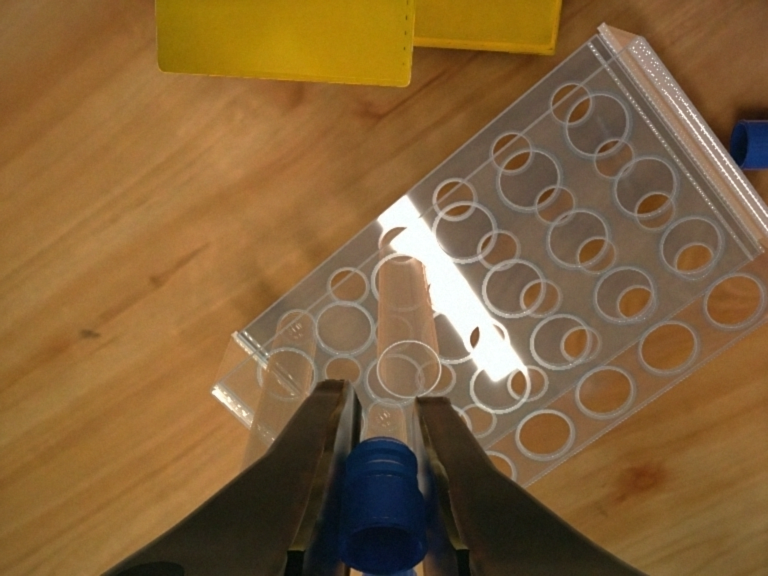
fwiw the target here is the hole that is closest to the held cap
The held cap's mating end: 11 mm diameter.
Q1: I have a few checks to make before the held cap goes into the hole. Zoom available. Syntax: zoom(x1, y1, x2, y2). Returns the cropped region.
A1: zoom(190, 206, 560, 576)
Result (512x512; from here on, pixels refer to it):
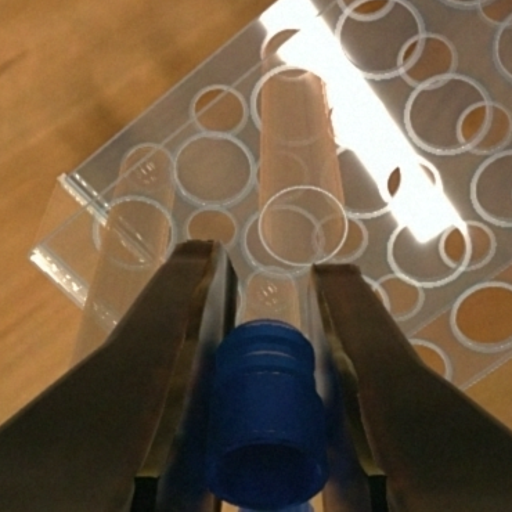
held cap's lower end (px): (265, 345)
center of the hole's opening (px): (303, 226)
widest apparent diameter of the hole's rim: 84 px
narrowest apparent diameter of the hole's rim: 74 px
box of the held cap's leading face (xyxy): [216, 313, 313, 376]
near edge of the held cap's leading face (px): (264, 313)
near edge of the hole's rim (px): (302, 187)
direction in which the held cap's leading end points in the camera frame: [0.00, -0.64, 0.77]
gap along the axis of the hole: 28.3 mm
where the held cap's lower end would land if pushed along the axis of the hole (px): (267, 227)
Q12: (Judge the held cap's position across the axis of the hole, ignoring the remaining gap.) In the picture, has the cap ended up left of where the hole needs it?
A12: Yes
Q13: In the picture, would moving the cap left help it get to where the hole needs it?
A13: No
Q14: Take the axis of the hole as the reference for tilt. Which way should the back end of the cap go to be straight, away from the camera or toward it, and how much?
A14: Toward the camera, 17 degrees.
